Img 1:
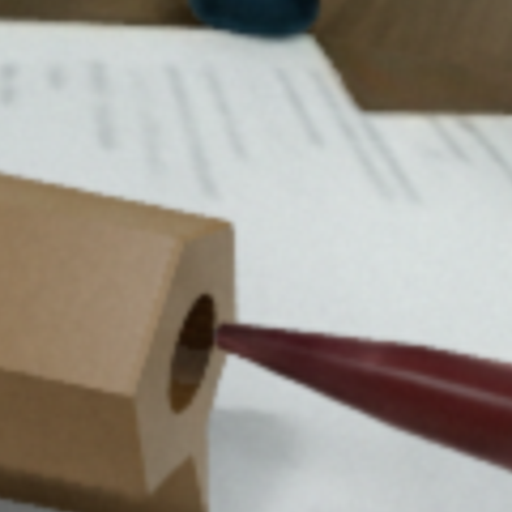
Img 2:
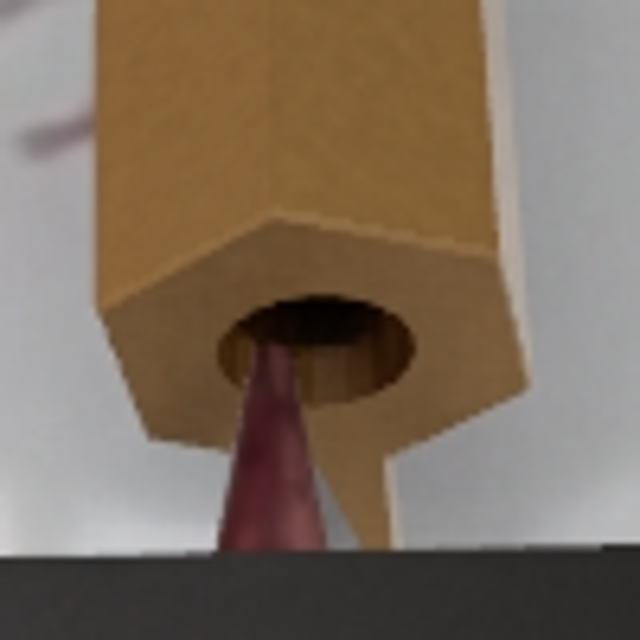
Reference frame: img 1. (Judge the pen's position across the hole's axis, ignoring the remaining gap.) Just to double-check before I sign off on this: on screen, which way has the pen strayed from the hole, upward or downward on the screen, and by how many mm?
Upward, 2.0 mm

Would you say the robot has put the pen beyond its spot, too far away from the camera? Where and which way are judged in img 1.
No

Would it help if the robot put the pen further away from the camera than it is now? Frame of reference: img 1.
Yes

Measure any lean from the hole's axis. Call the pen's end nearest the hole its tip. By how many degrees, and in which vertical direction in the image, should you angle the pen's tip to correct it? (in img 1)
4° down

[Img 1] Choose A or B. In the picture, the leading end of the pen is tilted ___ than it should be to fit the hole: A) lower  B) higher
B
